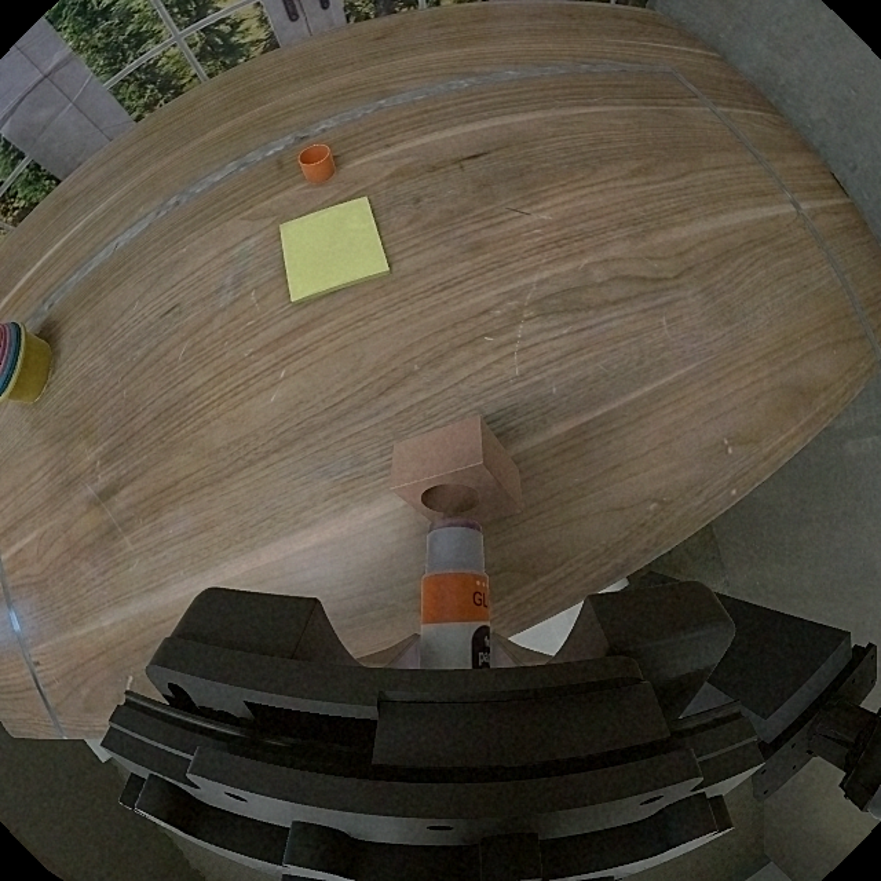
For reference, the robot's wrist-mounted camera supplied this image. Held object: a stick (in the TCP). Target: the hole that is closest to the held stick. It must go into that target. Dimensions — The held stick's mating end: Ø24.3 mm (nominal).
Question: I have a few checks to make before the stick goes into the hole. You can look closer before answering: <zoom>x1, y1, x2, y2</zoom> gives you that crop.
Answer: <zoom>290, 420, 590, 720</zoom>
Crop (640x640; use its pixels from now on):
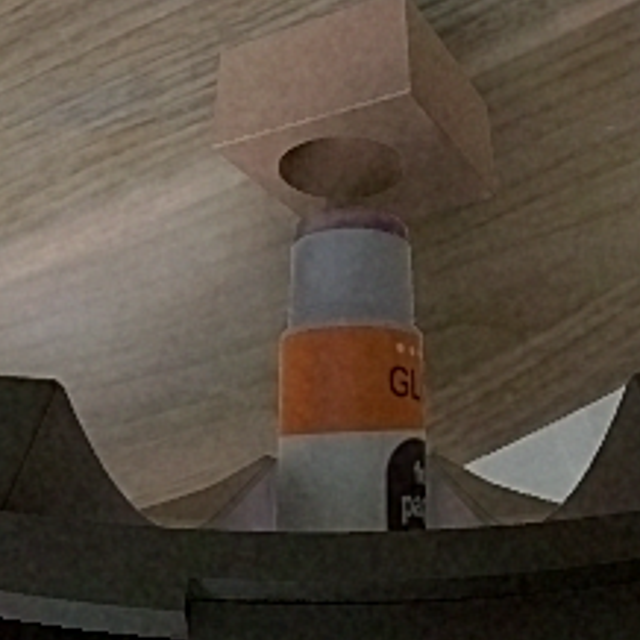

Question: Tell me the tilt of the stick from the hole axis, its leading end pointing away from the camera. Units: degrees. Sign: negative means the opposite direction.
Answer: -3

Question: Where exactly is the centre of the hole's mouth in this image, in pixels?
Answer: (341, 169)

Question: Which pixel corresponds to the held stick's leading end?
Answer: (350, 224)

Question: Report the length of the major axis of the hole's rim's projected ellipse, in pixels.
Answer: 128

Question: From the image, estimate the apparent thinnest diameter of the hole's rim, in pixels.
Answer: 63

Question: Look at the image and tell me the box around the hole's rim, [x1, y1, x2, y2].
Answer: [277, 136, 405, 199]

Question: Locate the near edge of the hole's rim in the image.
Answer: (341, 136)

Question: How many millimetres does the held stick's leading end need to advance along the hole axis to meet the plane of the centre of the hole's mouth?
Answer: 13.0 mm

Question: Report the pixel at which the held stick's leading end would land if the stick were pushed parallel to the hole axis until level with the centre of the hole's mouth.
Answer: (349, 169)

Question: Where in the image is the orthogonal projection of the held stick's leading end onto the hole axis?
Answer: (341, 224)
